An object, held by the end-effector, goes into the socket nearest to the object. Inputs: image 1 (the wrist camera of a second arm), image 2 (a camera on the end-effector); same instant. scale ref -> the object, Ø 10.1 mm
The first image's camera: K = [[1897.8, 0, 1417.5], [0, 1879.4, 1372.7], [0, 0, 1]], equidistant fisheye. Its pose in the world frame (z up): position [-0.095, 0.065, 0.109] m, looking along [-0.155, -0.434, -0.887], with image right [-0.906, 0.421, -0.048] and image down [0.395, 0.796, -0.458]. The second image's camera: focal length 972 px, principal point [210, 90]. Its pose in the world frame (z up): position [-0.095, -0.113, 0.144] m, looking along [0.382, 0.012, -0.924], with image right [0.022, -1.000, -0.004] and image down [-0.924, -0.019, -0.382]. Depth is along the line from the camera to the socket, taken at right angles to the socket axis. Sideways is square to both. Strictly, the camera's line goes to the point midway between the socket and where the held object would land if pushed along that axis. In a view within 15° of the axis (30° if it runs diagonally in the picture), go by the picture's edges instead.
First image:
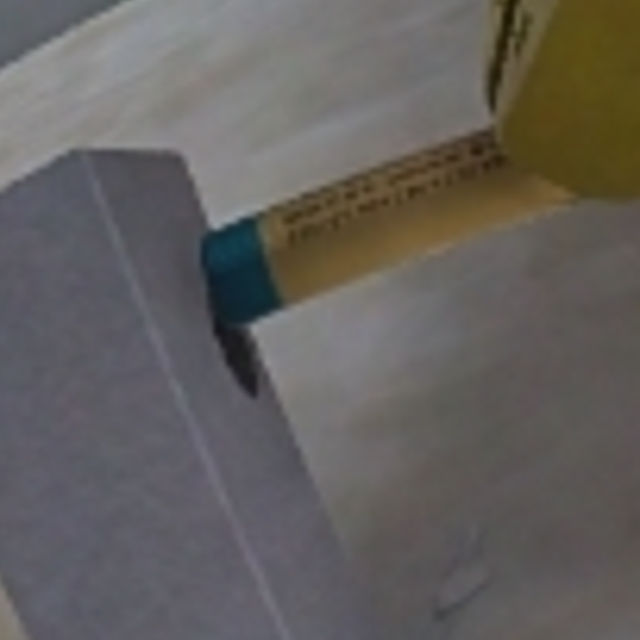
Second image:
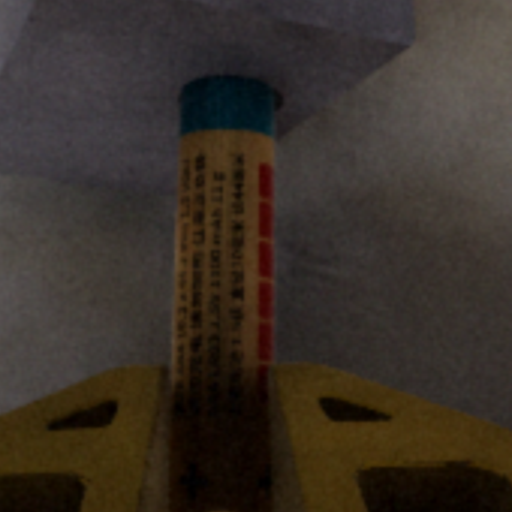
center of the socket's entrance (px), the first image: [232, 343]
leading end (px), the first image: [212, 285]
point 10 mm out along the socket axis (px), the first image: [327, 296]
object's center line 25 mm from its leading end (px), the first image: [465, 188]
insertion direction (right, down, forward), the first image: [-0.91, 0.39, -0.15]
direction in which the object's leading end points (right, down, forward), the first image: [-0.91, 0.36, -0.23]
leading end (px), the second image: [227, 85]
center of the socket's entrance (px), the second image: [230, 101]
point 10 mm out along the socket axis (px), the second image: [229, 185]
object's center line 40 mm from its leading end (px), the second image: [221, 487]
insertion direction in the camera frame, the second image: [0.02, -0.92, 0.38]
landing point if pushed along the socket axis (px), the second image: [227, 77]
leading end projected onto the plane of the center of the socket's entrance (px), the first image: [204, 289]

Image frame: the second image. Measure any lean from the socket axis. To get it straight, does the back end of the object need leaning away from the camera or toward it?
Toward the camera

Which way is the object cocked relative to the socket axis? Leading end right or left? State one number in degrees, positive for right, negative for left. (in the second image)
0

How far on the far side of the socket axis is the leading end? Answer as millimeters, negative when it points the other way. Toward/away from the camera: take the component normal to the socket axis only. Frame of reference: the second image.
-7

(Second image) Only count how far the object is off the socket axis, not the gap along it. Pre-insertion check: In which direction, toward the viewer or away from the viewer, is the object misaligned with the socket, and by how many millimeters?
Toward the viewer, 7 mm

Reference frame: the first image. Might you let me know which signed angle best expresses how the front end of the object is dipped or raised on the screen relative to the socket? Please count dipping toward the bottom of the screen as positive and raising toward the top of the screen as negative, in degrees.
-4°

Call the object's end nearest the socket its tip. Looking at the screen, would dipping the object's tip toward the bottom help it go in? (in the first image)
Yes

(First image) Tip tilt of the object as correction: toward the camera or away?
As correction, the tip should be tilted 2° away from the camera.

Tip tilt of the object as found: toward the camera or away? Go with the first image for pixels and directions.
As found, the tip is tilted 2° toward the camera.
